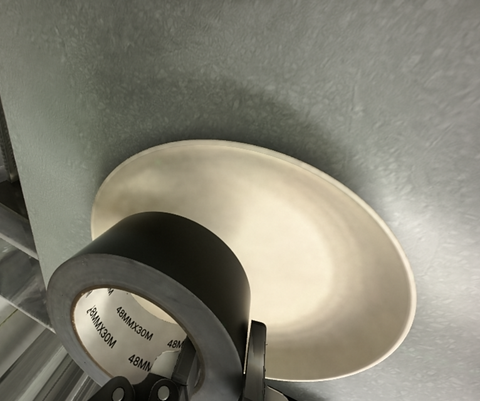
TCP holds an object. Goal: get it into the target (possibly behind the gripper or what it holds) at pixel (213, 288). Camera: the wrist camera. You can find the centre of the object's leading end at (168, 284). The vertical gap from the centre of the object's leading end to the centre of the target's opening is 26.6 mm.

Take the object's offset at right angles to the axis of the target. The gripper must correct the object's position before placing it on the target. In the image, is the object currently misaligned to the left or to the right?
To the left
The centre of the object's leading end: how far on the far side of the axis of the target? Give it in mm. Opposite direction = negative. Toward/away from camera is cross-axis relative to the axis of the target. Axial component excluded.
-16
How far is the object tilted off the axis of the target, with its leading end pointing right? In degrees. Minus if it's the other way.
-1
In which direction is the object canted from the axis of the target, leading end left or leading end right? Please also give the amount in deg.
left, 1 deg
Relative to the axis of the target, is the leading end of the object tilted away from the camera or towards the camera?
away
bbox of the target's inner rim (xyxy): [93, 145, 410, 379]
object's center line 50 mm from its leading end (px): (132, 346)
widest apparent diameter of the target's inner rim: 330 px
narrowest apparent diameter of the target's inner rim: 211 px
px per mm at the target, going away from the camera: 0.7
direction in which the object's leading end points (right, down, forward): [0.32, -0.35, 0.88]
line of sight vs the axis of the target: 53 deg
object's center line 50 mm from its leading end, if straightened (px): (129, 353)
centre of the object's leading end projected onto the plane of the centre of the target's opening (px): (182, 259)
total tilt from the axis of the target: 10 deg
